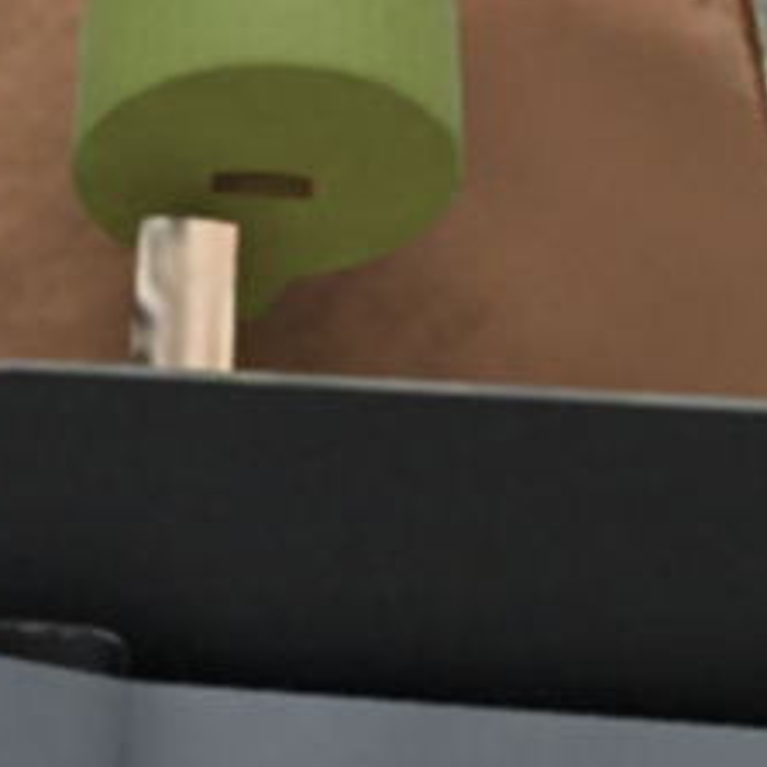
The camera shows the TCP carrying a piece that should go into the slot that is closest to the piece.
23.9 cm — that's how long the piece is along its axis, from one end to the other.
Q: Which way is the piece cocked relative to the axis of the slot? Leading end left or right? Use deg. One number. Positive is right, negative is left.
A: 0
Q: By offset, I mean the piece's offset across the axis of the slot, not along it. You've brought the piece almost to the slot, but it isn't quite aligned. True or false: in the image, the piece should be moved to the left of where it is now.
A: False
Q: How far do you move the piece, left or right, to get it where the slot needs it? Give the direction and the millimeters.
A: 9.6 mm right
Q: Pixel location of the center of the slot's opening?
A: (262, 184)
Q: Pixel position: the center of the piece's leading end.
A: (188, 228)
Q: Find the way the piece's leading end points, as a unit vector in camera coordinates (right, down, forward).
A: [0.07, -0.91, 0.40]
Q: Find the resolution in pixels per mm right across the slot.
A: 7.7
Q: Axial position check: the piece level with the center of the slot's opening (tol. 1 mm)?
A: No
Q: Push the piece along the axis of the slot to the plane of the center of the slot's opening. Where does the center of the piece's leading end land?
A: (189, 193)
